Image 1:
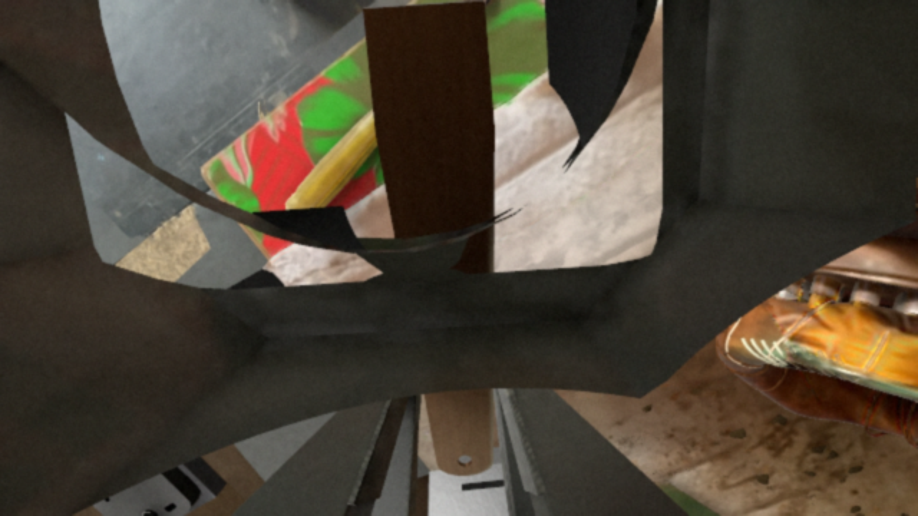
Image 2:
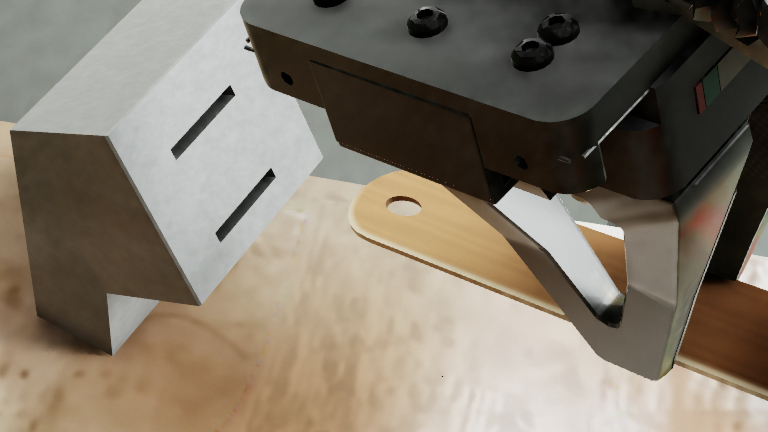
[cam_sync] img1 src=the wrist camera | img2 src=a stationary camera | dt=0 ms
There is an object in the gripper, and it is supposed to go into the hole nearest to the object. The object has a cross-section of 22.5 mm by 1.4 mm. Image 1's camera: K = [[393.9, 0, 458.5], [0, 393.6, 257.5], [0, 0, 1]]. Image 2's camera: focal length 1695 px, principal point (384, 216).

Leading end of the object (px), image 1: (466, 474)
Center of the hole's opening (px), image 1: (485, 484)
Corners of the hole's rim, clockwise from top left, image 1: (461, 483), (510, 478), (510, 485), (461, 490)
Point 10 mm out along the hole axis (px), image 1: (481, 478)
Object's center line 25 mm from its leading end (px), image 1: (463, 444)
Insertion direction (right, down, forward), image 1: [0.23, 0.69, 0.69]
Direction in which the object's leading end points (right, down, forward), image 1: [0.05, 0.79, 0.62]
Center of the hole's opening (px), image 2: (246, 204)
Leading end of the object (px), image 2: (361, 192)
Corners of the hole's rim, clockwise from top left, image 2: (271, 167), (276, 177), (220, 243), (215, 233)
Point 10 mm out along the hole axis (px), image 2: (278, 207)
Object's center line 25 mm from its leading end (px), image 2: (445, 223)
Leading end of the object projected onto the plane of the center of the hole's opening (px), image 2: (242, 182)
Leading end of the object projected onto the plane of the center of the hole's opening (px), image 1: (482, 496)

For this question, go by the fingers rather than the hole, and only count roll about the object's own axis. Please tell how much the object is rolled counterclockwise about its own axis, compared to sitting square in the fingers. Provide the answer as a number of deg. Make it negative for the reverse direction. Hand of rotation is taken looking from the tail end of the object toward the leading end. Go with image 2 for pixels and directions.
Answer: 0

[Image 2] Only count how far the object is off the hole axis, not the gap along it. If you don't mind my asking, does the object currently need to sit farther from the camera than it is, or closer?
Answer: farther

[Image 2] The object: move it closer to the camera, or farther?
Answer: Farther

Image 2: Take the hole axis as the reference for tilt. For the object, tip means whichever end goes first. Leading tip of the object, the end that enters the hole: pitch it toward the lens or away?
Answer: Toward the lens

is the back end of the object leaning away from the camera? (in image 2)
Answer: no

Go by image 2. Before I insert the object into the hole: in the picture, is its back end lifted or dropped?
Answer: Dropped

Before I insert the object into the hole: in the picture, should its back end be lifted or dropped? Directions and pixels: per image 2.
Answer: Lifted

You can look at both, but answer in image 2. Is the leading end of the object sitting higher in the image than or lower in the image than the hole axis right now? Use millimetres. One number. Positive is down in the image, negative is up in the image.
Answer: -5.0

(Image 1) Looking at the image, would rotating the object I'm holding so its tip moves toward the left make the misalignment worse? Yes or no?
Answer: Yes

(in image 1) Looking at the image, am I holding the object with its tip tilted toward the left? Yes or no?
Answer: Yes
